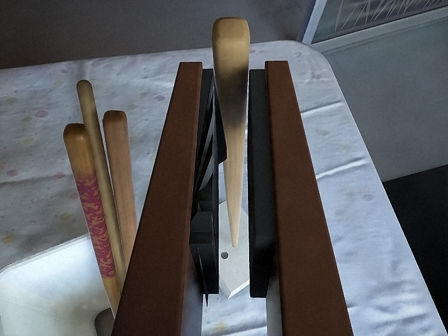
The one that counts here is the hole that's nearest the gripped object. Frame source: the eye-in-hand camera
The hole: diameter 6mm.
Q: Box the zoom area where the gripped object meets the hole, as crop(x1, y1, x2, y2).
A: crop(200, 180, 300, 280)
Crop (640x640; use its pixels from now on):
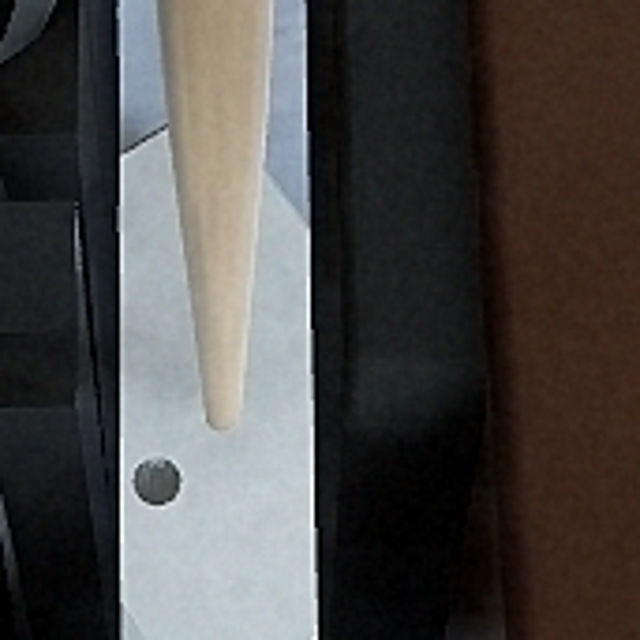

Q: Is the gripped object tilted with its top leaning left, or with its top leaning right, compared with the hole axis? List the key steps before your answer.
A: Leading end at (223, 416)
50 mm back along its center line: (221, 340)
If it were straight, that would be at (269, 290)
The difference has a component of 47.7 px left
At about 9.6 px/mm, that's 47.7 / 9.6 = 5.0 mm
Its top leans asin(5.0 / 50) = 6° that way, so its leading end points right
Answer: left

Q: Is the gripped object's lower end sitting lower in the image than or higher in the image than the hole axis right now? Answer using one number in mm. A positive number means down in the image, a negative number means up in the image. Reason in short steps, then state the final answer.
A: Leading end at (223, 416), hole at (157, 481)
Gap along the axis ≈ 5.7 mm
Pushed straight in, it lands at (218, 428)
Its miss has a component of 54.0 px up in the image
Scale that way ≈ 8.03 px/mm
Offset = 54.0 / 8.03 = 6.7 mm
Answer: -6.7

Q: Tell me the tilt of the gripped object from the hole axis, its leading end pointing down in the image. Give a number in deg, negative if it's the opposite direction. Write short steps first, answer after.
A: Leading end at (223, 416)
50 mm back along its center line: (221, 340)
If it were straight, that would be at (269, 290)
The difference has a component of 49.5 px down in the image
At about 9.33 px/mm, that's 49.5 / 9.33 = 5.3 mm
Its top leans asin(5.3 / 50) = 6° that way, so its leading end points up in the image
Answer: -6
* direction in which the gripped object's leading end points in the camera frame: [0.03, 0.35, 0.94]
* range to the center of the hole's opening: 31.0 cm
